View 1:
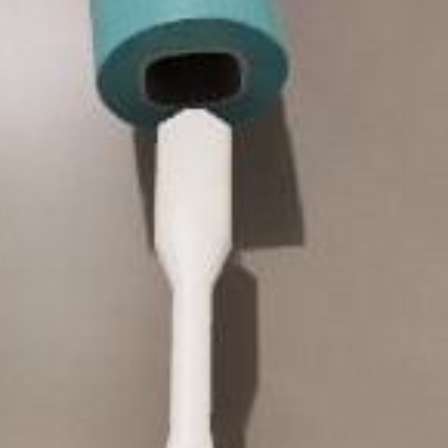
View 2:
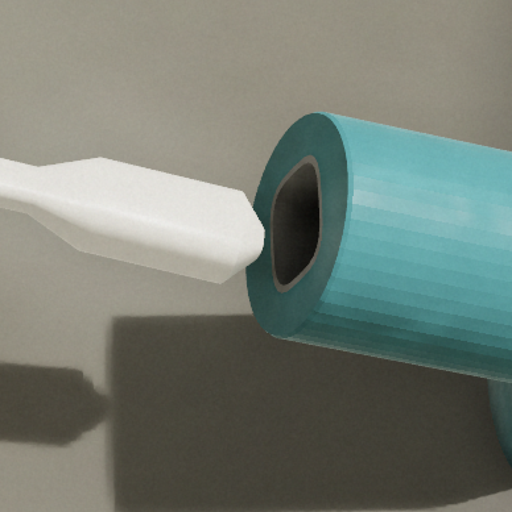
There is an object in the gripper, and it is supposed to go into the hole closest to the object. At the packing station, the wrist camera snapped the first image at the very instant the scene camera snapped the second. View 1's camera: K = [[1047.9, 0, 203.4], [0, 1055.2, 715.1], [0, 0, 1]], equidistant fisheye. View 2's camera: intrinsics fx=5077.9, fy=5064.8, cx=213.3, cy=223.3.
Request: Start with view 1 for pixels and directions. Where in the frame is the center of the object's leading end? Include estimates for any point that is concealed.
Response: [194, 114]
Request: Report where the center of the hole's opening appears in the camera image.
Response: [193, 79]
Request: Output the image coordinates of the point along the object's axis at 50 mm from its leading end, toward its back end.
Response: [190, 399]
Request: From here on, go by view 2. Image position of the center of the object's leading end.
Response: [259, 244]
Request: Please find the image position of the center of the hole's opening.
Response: [295, 224]
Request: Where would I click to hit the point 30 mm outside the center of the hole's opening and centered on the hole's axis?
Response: [92, 182]
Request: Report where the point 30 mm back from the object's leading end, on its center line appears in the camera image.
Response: [47, 193]
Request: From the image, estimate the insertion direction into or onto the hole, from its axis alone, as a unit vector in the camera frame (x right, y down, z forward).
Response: [0.90, 0.18, 0.40]
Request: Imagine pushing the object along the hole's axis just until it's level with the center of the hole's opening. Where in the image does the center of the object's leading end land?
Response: [272, 246]
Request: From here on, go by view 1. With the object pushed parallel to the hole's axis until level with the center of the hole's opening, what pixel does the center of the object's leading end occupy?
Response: [193, 105]
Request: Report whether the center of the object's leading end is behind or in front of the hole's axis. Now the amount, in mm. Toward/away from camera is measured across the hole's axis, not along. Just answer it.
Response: behind, 7.1 mm
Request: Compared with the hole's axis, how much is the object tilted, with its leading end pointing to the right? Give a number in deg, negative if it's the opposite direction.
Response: +7.1
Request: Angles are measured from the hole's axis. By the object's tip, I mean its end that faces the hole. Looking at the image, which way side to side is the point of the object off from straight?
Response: Right
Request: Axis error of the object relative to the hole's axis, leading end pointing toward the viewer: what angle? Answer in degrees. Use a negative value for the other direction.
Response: +6.6
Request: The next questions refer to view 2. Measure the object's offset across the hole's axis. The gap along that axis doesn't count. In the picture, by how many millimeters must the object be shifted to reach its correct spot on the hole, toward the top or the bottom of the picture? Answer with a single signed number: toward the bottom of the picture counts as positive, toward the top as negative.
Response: -3.6 mm
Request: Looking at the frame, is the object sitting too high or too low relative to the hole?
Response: Too low
